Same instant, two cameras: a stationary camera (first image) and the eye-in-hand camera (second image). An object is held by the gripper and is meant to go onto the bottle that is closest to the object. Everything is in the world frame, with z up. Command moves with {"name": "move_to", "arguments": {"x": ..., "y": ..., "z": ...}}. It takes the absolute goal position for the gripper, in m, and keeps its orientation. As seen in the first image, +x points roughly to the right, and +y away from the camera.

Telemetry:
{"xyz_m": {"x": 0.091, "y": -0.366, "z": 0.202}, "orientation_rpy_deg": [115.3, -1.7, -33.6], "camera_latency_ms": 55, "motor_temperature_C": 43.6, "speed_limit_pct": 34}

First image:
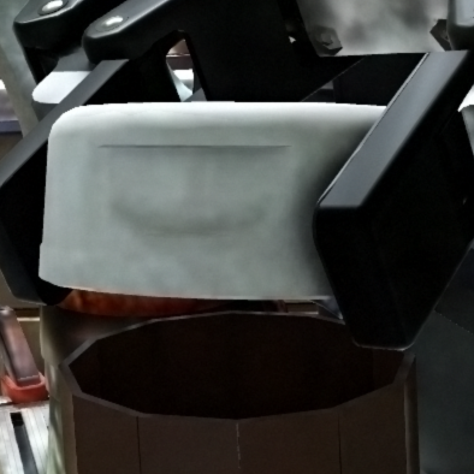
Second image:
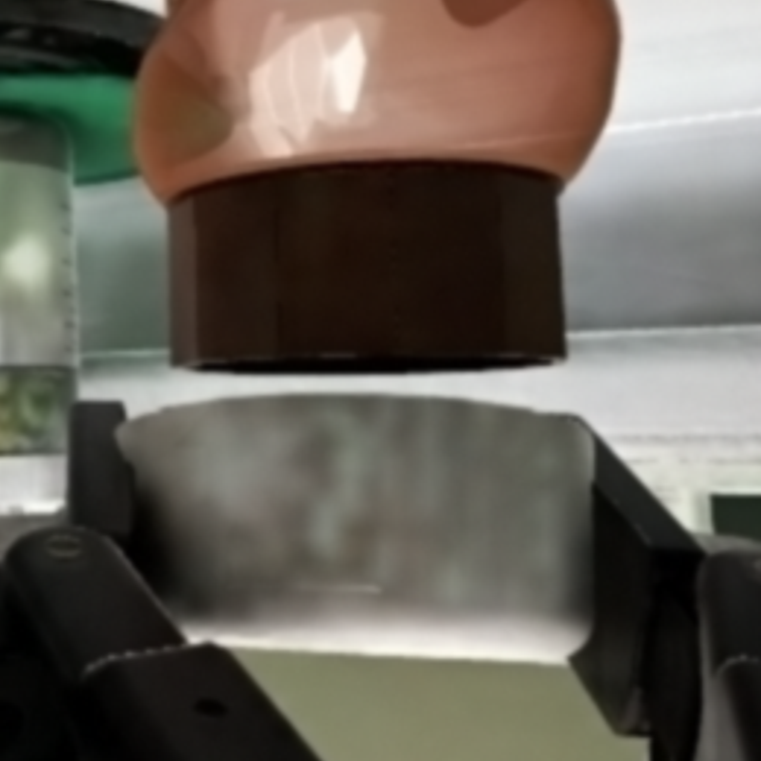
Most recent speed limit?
34%
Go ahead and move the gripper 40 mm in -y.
{"name": "move_to", "arguments": {"x": 0.091, "y": -0.406, "z": 0.202}}
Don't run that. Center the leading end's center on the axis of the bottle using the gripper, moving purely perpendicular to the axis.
{"name": "move_to", "arguments": {"x": 0.091, "y": -0.374, "z": 0.202}}
